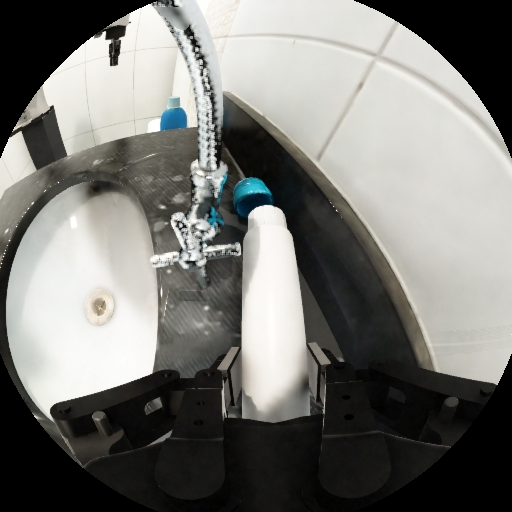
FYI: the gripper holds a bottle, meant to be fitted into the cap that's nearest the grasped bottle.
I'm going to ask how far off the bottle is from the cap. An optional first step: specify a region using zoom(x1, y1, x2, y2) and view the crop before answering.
zoom(160, 110, 380, 330)
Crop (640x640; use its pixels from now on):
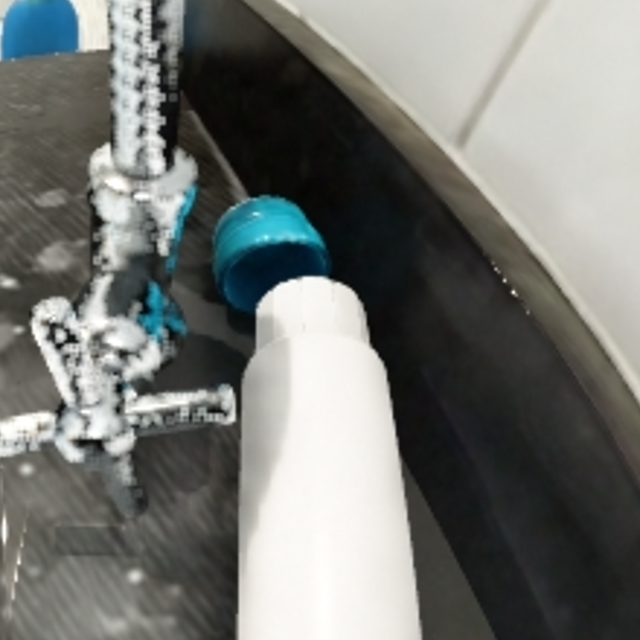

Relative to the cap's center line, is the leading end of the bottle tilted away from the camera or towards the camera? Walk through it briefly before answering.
If it were straight, the bottle would be seen about 54° from end-on
It's seen about 46° from end-on
Its tail end leans 54 - 46 = 8° towards the camera, so its leading end points away from the camera
Final answer: away

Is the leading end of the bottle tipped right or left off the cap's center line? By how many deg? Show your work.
Leading end at [309, 316]
50 mm back along its center line: [319, 458]
If it were straight, that would be at [359, 462]
The difference has a component of 36.9 px left
At about 3.84 px/mm, that's 36.9 / 3.84 = 9.6 mm
Its tail end leans asin(9.6 / 50) = 11° that way, so its leading end points right
Final answer: 11° right

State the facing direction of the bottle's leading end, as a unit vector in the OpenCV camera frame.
[-0.02, -0.84, 0.55]

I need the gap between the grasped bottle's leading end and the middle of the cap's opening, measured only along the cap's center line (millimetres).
21.0

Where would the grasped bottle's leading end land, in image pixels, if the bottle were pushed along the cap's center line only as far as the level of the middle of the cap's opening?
[292, 268]

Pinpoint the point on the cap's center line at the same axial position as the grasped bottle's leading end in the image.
[291, 328]
